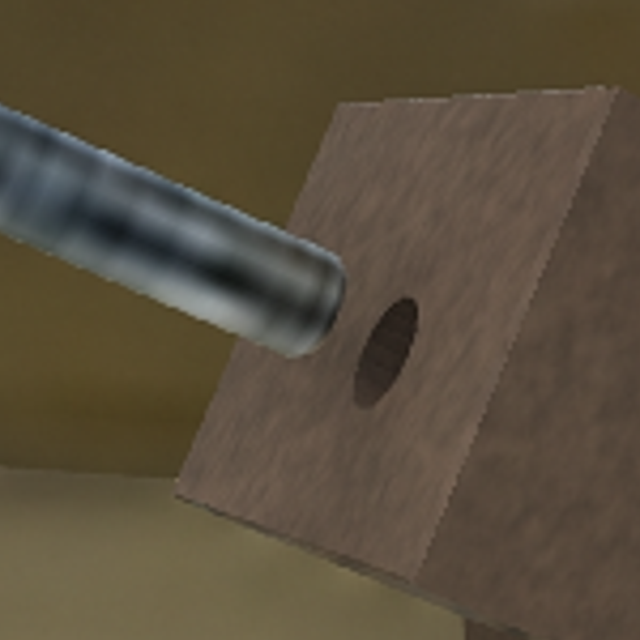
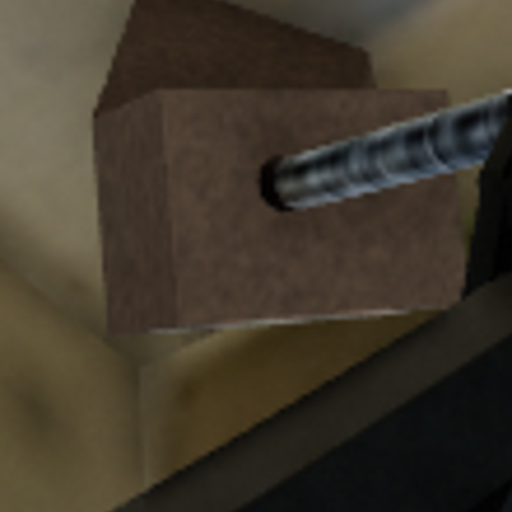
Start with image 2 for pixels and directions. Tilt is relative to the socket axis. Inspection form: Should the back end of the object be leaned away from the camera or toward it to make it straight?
The back end should be leaned 4° toward the camera.
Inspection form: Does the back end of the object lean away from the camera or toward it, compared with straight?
The back end leans 4° away from the camera.
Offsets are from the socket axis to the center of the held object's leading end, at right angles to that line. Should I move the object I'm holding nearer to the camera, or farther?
I should move it farther.
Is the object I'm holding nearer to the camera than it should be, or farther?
It's nearer than it should be.
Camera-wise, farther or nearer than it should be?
Nearer
